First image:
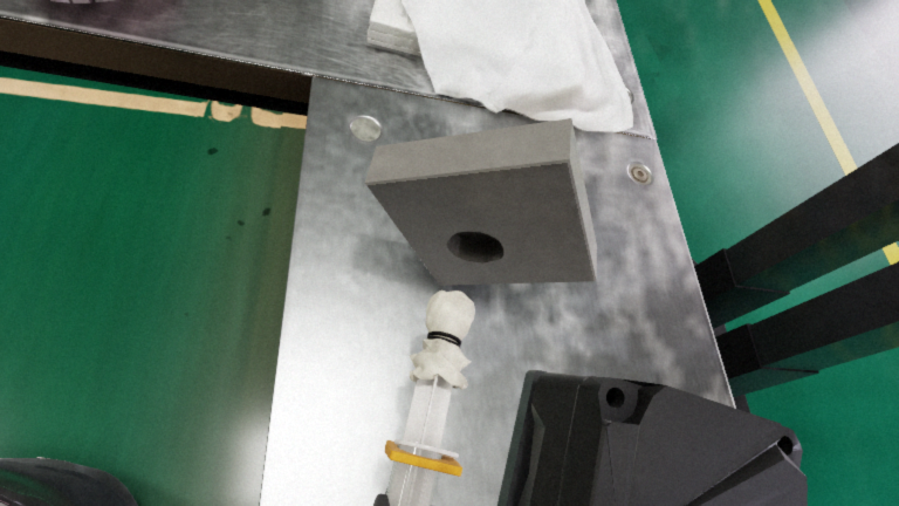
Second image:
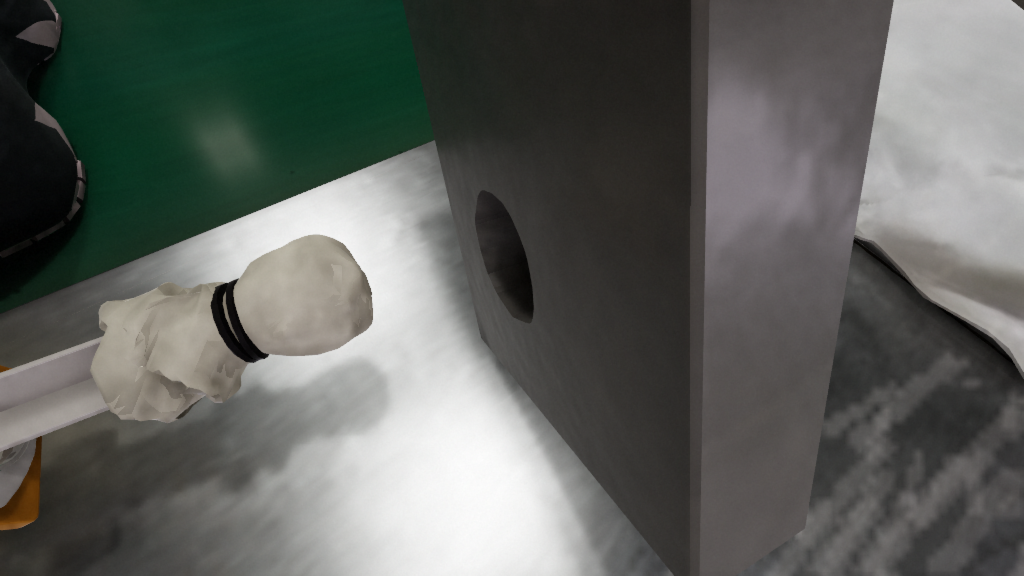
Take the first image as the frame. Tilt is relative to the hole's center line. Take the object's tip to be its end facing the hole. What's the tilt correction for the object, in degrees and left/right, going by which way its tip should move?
3° left
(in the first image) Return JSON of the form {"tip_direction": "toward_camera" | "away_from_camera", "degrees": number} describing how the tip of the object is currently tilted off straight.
{"tip_direction": "toward_camera", "degrees": 7}
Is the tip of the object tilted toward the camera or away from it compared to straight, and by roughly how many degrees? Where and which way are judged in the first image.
Toward the camera, 7°
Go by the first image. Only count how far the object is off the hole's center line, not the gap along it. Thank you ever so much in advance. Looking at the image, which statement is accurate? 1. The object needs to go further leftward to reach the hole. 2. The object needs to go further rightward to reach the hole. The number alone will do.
2
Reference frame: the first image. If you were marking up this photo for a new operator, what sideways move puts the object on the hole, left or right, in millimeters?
Right, 5.1 mm
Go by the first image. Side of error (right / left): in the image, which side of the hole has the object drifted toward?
Left
